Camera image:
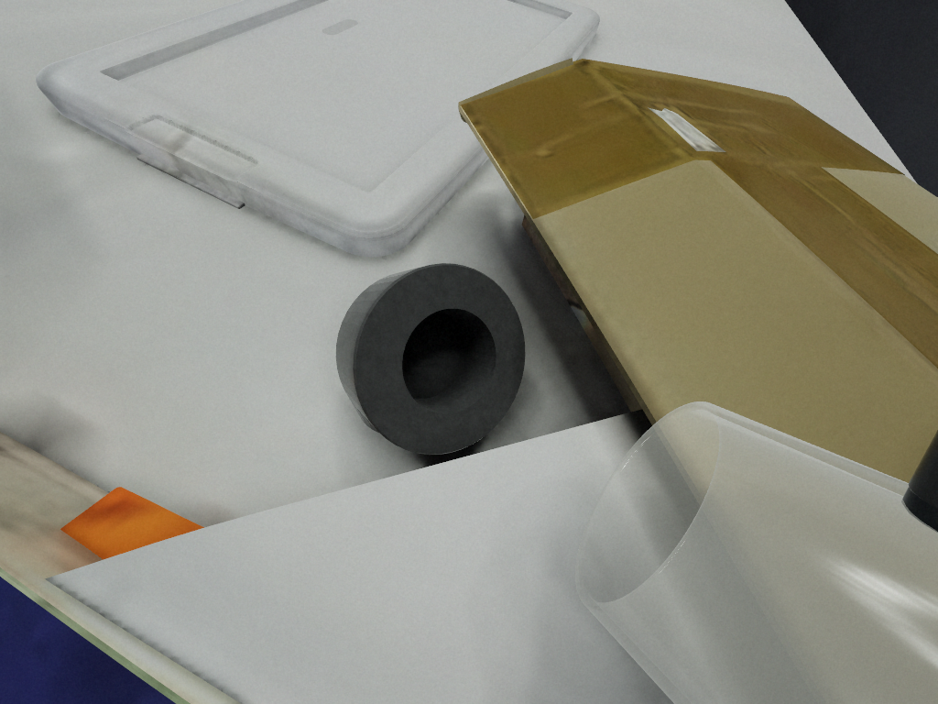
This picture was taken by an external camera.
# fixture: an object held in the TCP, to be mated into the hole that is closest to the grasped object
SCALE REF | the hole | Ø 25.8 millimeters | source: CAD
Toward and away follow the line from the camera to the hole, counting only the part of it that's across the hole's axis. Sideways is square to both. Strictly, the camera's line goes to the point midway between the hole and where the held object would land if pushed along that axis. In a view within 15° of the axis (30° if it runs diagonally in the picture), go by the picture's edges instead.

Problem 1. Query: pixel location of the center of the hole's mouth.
(453, 362)
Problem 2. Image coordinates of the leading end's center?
(657, 507)
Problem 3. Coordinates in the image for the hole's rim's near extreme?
(407, 341)
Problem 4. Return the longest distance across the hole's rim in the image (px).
106
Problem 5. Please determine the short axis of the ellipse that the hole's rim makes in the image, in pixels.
92
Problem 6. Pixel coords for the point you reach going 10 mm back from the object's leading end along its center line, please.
(778, 591)
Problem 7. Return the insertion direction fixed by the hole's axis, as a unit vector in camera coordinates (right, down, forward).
[-0.52, -0.12, 0.85]
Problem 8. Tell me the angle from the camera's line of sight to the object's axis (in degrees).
71
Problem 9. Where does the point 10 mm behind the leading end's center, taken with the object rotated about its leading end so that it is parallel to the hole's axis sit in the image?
(784, 573)
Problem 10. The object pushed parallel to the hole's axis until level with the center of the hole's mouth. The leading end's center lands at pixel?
(436, 393)
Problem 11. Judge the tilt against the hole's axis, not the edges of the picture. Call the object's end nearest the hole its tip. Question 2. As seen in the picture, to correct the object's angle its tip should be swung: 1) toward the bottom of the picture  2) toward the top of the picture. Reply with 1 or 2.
1
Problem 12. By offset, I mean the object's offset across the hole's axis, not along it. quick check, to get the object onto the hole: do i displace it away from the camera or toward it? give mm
away from the camera, 1 mm
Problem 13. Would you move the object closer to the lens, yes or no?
No
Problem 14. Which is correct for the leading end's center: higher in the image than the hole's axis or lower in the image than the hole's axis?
lower
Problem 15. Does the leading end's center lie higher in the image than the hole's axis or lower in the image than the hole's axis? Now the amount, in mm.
9 mm lower
